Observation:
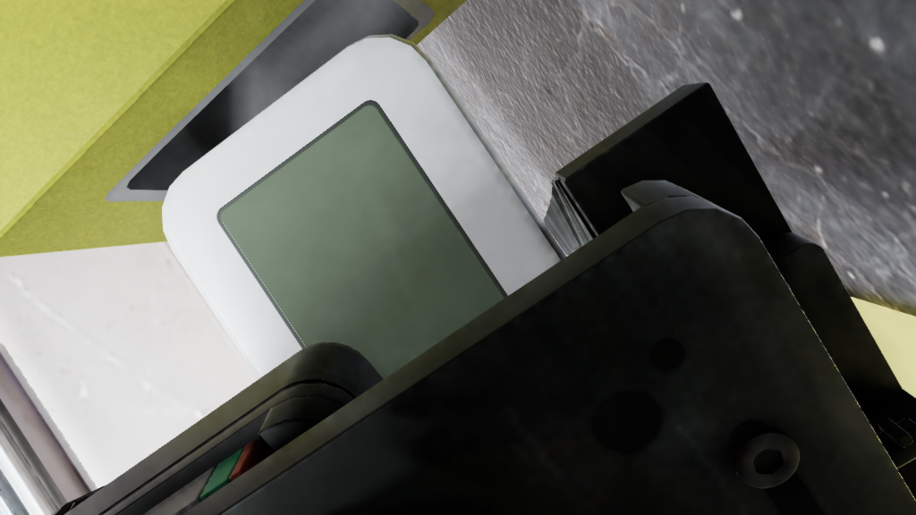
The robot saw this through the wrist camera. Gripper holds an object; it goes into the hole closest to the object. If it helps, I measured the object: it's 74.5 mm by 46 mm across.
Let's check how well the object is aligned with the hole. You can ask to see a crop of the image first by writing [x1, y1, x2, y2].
[60, 0, 540, 480]
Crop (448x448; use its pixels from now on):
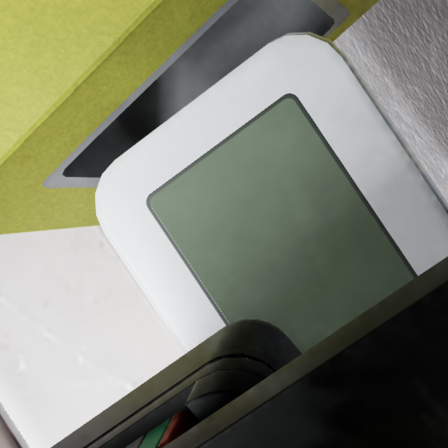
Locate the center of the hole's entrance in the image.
(207, 93)
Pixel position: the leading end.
(221, 113)
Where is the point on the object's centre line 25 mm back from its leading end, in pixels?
(271, 188)
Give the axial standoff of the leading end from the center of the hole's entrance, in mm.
6.5
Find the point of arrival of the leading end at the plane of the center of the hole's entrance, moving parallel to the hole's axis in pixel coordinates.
(207, 94)
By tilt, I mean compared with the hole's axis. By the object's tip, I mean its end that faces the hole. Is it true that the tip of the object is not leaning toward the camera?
No
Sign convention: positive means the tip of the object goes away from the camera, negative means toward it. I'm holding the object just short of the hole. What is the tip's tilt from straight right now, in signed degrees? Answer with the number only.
-4
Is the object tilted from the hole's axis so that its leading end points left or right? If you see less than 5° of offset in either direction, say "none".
none
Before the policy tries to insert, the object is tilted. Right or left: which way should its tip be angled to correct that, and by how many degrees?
Left, 2 degrees
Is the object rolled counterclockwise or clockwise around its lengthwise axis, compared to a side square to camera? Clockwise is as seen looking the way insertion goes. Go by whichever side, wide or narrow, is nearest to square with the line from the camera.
Counterclockwise
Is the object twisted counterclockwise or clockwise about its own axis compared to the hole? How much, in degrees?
7° clockwise
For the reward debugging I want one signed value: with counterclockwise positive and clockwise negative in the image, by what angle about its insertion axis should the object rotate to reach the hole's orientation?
7°
